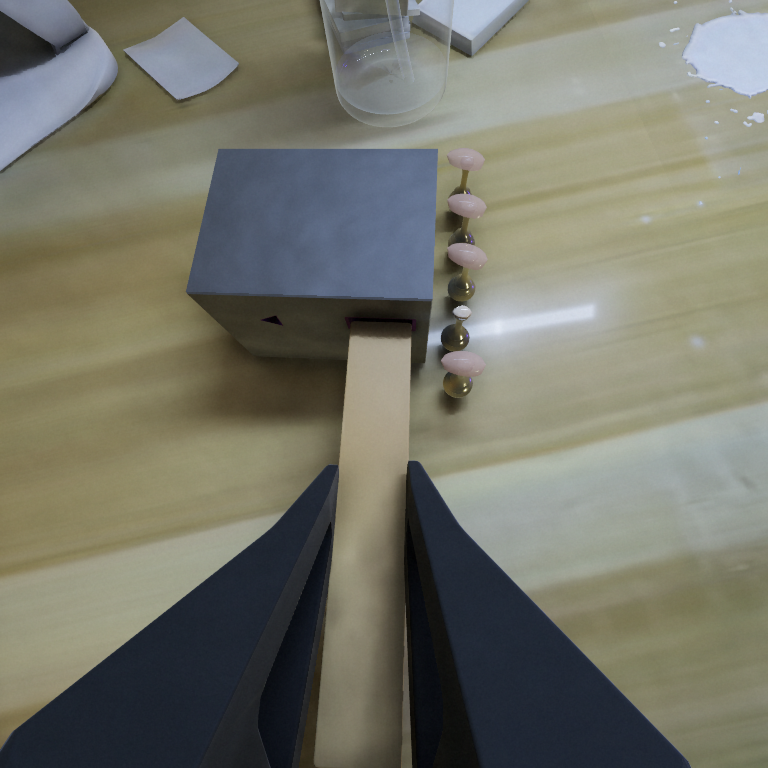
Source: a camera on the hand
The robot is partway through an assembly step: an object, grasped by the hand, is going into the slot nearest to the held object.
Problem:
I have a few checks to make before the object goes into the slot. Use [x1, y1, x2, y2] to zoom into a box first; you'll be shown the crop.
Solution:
[240, 280, 510, 550]
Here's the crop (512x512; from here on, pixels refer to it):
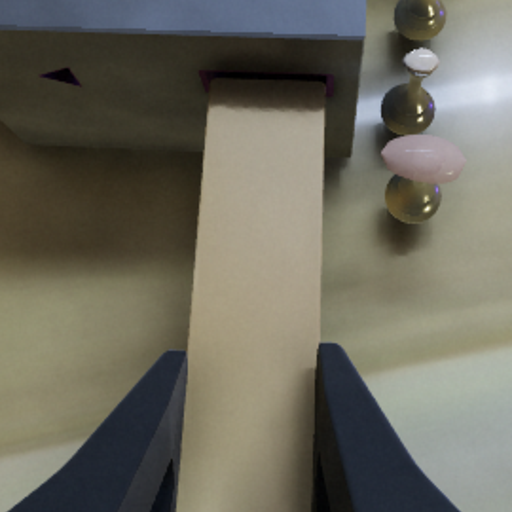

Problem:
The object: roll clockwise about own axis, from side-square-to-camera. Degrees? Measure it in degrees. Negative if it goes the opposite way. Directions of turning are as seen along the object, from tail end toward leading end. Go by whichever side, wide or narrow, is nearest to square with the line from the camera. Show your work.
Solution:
Across its leading end, its midline runs from (211,87) to (324,90)
Square to the camera, that would run from (211,86) to (324,92)
So it's rolled about 3° counterclockwise
Answer: -3

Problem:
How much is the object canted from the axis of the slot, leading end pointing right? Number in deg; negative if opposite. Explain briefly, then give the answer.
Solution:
Leading end at (268,89)
50 mm back along its center line: (252,385)
If it were straight, that would be at (245,387)
The difference has a component of 6.1 px right
At about 6.61 px/mm, that's 6.1 / 6.61 = 0.9 mm
Its tail end leans asin(0.9 / 50) = 1° that way, so its leading end points left
Answer: -1

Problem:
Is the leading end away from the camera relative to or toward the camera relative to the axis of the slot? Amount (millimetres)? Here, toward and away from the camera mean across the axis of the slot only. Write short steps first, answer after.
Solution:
Leading end at (268,89), slot at (267,83)
Gap along the axis ≈ 1.1 mm
Pushed straight in, it lands at (268,83)
Its miss has a component of 0.6 px toward the camera
Scale that way ≈ 2.44 px/mm
Offset = 0.6 / 2.44 = 0.2 mm
Answer: 0.2 mm toward

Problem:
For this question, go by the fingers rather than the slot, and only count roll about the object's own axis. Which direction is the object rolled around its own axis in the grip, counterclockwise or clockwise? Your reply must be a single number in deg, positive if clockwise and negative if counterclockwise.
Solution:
-2

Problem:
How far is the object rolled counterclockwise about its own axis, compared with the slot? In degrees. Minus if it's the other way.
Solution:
-2

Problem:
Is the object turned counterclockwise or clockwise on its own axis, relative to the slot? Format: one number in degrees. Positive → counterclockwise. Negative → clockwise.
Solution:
-2

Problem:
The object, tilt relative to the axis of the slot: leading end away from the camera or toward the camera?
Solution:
Away

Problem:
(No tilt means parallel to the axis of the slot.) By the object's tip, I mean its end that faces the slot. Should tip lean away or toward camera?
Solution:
toward

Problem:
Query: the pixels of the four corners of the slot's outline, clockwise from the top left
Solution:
(204,71), (326,75), (326,96), (211,92)

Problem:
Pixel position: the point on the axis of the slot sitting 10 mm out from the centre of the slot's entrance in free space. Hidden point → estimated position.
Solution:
(263,138)

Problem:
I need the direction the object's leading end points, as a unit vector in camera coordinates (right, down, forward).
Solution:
[0.04, -0.93, 0.36]

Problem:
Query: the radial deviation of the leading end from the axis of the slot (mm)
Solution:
0.3
